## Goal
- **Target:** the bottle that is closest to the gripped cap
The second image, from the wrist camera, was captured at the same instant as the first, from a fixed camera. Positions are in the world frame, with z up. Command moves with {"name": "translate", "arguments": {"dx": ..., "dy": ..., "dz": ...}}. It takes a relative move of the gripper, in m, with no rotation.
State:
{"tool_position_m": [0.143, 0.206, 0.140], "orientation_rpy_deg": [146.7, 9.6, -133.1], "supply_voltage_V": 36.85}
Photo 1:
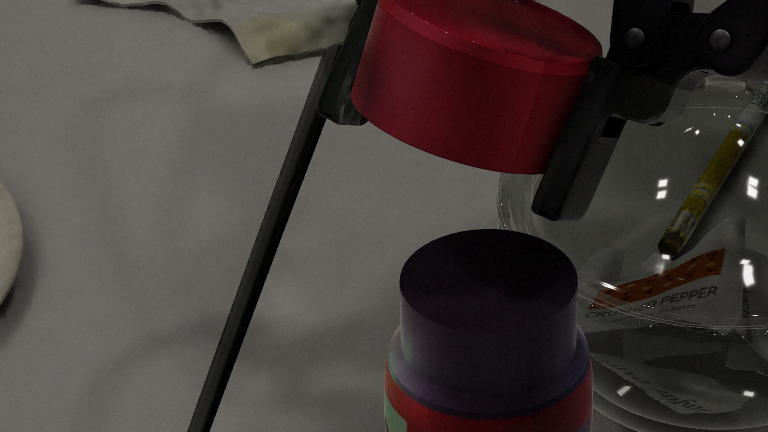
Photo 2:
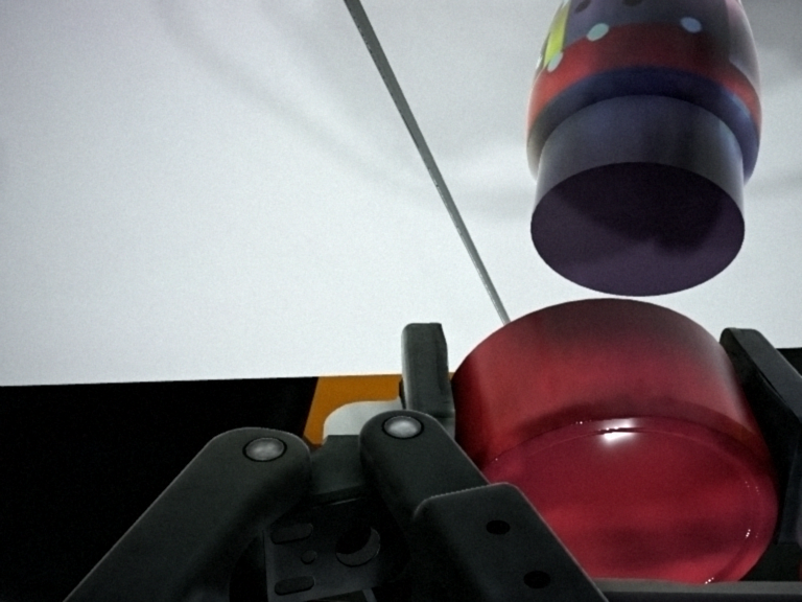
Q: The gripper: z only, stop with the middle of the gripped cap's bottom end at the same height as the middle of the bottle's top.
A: {"name": "translate", "arguments": {"dx": 0.000, "dy": 0.000, "dz": -0.041}}
